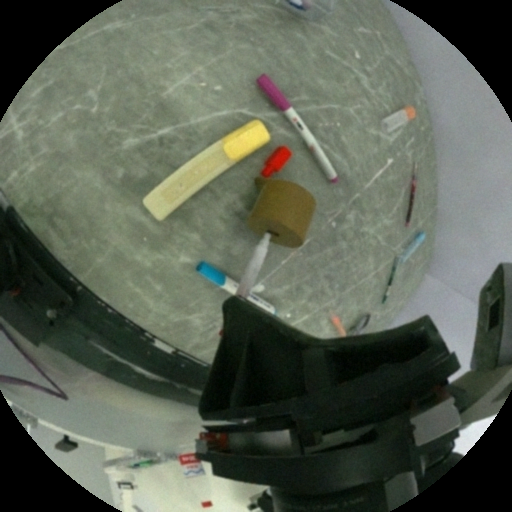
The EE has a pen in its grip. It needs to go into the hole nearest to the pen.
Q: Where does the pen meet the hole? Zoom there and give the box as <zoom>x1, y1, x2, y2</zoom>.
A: <zoom>220, 180, 320, 280</zoom>
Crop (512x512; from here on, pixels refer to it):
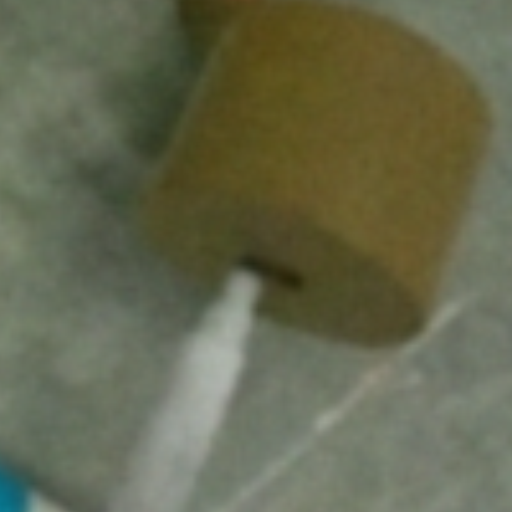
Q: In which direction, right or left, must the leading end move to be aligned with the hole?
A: Right
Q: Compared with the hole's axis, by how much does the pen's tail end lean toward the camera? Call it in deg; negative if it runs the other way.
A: 3
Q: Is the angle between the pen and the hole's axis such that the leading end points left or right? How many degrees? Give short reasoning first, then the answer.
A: Leading end at (254, 258)
30 mm back along its center line: (177, 435)
If it were straight, that would be at (174, 436)
The difference has a component of 2.6 px right
At about 6.94 px/mm, that's 2.6 / 6.94 = 0.4 mm
Its tail end leans asin(0.4 / 30) = 1° that way, so its leading end points left
So: Left, 1 degree
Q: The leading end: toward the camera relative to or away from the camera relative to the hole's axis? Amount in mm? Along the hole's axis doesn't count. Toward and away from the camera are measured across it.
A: Can't tell exactly from this view: probably between 7.0 mm toward and 3.0 mm away. A closer look or another angle would help.
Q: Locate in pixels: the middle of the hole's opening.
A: (278, 275)
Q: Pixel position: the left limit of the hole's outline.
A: (253, 263)
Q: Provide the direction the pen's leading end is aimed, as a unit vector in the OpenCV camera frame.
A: [0.39, -0.88, 0.27]
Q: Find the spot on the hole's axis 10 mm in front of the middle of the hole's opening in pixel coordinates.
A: (254, 331)
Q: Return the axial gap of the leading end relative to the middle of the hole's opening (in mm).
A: 0.5 mm
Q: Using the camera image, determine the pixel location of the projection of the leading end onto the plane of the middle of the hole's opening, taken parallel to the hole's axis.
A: (255, 255)
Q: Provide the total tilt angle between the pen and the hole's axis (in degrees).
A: 3 degrees
